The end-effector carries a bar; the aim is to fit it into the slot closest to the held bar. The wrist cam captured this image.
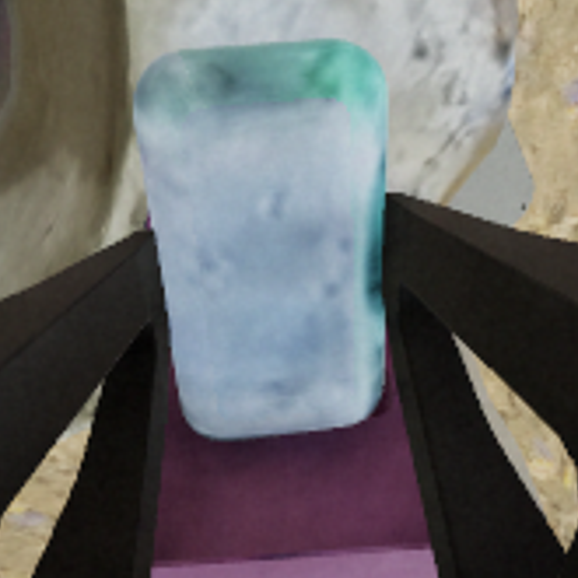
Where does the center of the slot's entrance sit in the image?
(291,387)
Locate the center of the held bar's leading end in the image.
(284,420)
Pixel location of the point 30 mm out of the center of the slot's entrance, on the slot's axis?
(286,259)
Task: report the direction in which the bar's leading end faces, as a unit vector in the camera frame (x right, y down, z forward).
[0.05, 0.88, 0.47]
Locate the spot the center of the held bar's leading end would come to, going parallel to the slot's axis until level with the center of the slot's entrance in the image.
(285,428)
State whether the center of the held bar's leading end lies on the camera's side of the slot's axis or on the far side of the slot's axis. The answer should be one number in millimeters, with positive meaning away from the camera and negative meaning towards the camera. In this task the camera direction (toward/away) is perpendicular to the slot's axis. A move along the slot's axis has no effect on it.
-10
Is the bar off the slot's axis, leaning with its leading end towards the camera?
yes
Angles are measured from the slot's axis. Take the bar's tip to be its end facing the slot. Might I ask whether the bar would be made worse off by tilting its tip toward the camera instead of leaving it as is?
Yes
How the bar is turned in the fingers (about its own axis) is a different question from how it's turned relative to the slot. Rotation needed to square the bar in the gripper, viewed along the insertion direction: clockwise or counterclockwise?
Clockwise
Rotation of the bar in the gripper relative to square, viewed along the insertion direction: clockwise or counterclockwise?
Counterclockwise
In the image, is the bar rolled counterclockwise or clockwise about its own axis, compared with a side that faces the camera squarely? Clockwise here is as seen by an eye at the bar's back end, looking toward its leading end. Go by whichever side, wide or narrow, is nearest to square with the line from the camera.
counterclockwise
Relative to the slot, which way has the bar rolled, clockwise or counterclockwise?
counterclockwise
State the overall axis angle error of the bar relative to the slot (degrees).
12°
